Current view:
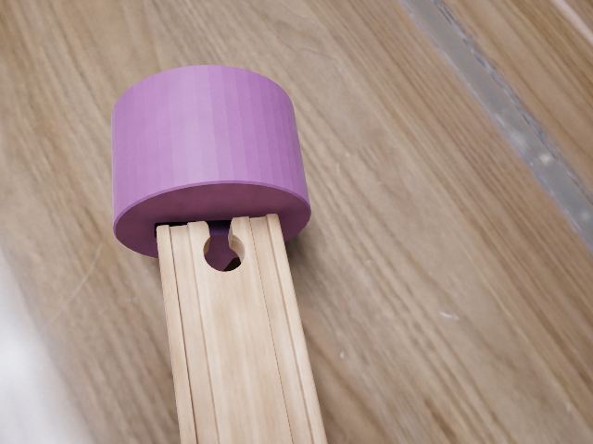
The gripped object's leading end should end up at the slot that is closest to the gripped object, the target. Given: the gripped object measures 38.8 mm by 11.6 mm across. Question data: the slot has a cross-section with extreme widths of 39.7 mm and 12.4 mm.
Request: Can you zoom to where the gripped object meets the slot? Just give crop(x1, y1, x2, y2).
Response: crop(30, 114, 360, 444)
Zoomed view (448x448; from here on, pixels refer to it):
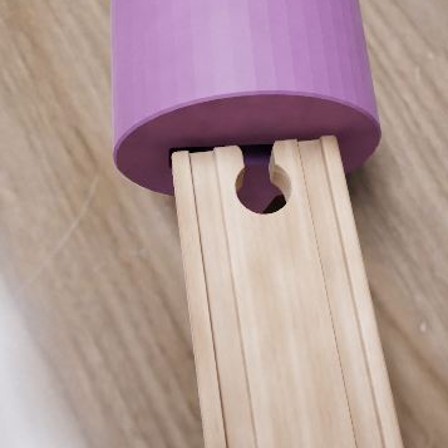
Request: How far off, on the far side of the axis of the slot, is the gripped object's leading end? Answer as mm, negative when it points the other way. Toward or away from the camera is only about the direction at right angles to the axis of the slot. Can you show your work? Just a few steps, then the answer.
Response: Leading end at (254, 152), slot at (251, 154)
Gap along the axis ≈ 1.6 mm
Pushed straight in, it lands at (253, 146)
Its miss has a component of 8.4 px towards the camera
Scale that way ≈ 1.63 px/mm
Offset = 8.4 / 1.63 = 5.2 mm
Final answer: -5.2
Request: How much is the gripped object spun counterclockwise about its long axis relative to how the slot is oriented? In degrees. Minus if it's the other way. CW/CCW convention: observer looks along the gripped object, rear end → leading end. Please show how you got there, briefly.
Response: Across its leading end, its midline runs from (171, 161) to (332, 143)
Matched to the slot, that would run from (171, 160) to (332, 144)
So it's rolled about 2° counterclockwise
Final answer: 2
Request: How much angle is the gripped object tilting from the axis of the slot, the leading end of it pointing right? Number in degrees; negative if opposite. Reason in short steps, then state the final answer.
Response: Leading end at (254, 152)
50 mm back along its center line: (289, 361)
If it were straight, that would be at (275, 365)
The difference has a component of 14.5 px right
At about 4.71 px/mm, that's 14.5 / 4.71 = 3.1 mm
Its rear end leans asin(3.1 / 50) = 4° that way, so its leading end points left
Final answer: -4
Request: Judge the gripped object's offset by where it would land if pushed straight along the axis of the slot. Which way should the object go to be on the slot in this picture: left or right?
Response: left
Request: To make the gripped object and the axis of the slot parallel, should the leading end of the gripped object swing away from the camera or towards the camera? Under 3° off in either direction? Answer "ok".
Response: ok
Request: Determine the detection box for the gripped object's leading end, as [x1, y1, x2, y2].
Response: [170, 133, 336, 171]
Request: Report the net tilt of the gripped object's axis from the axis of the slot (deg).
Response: 4
